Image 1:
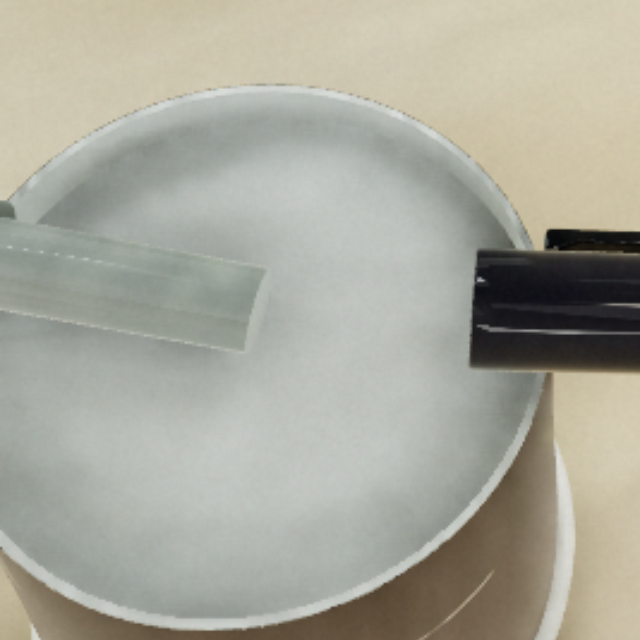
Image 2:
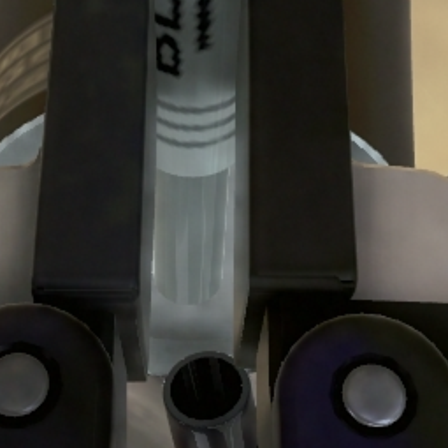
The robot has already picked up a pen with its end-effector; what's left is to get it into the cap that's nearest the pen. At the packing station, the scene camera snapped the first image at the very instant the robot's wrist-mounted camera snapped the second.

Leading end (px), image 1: (258, 310)
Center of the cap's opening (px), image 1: (472, 308)
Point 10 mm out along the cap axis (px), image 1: (374, 305)
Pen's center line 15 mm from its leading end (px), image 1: (107, 282)
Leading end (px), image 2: (187, 275)
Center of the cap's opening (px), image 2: (206, 387)
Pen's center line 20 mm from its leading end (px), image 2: (190, 174)
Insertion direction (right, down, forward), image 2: [0.13, 0.71, 0.69]
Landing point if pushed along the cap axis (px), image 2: (207, 370)
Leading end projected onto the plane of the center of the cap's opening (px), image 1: (471, 316)

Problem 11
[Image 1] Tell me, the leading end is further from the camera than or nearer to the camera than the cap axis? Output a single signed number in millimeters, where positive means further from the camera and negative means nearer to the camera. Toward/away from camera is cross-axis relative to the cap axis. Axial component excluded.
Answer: +2.7

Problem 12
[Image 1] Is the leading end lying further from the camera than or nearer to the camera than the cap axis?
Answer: Further

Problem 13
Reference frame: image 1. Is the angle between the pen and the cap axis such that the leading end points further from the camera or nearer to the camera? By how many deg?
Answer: 0.0°

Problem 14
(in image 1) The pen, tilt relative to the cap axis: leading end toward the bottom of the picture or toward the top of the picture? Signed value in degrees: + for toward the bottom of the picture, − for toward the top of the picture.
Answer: +9.1

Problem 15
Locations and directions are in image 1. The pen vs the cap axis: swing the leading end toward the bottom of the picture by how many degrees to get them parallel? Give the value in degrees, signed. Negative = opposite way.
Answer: -9.1

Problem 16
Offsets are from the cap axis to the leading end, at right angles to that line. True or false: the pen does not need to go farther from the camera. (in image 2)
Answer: True

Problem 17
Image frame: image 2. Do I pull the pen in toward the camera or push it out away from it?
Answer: Pull it in toward the camera, 2.8 mm.
